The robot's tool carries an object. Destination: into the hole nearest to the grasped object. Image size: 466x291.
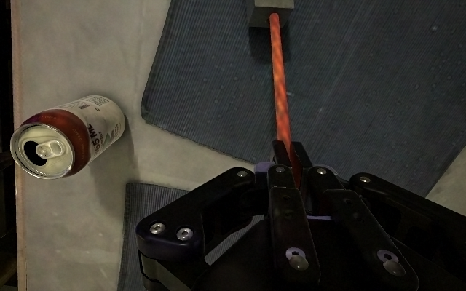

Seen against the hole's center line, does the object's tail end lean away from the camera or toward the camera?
Toward

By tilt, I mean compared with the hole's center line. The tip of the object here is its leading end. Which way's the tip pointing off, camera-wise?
Away from the camera.
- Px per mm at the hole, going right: 1.0
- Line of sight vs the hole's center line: 58°
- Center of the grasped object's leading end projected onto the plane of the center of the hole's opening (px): (273, 10)
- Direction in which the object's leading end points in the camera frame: [0.04, -0.83, 0.55]

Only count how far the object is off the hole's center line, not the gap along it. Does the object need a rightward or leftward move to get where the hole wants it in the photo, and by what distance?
Leftward, 3.6 mm
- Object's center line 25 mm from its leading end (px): (275, 32)
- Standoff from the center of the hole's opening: 6.7 mm
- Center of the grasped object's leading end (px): (274, 16)

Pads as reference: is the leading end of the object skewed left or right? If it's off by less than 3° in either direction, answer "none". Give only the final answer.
none

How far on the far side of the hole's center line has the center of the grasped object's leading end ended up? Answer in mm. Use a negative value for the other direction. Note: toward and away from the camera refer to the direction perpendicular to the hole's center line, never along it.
-16.6
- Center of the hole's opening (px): (270, 21)
